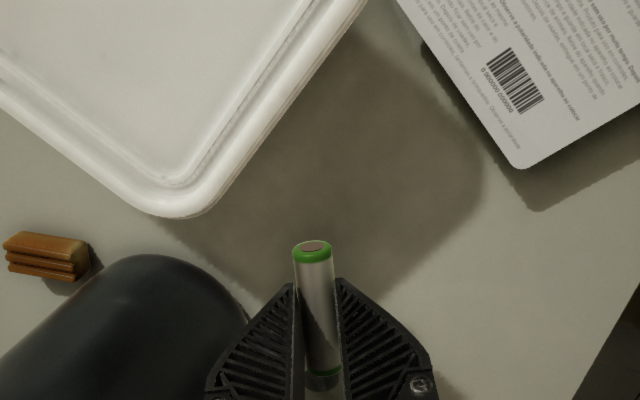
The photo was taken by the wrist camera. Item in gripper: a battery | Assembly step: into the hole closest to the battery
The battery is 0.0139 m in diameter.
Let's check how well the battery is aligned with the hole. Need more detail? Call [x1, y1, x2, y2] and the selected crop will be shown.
[270, 220, 450, 400]
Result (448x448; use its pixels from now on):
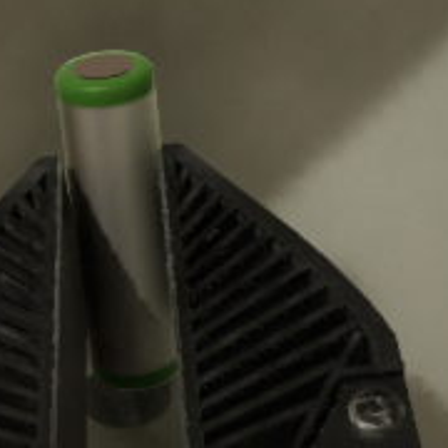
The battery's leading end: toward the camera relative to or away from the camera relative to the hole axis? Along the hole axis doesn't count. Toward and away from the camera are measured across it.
toward
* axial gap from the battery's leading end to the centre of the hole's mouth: 7.5 mm
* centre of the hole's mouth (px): [126, 393]
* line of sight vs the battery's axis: 55°
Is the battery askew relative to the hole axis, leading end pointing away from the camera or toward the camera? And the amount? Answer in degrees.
7° toward
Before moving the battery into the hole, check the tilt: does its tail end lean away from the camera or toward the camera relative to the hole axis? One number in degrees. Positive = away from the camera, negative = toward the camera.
7
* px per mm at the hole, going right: 6.3
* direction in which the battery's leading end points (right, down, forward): [0.10, 0.95, 0.28]
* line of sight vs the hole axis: 47°
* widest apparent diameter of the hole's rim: 94 px
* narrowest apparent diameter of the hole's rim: 67 px
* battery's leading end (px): [138, 371]
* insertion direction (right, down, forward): [0.08, 0.91, 0.40]
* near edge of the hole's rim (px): [129, 428]
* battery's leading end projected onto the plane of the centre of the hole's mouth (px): [142, 408]
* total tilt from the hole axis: 7°
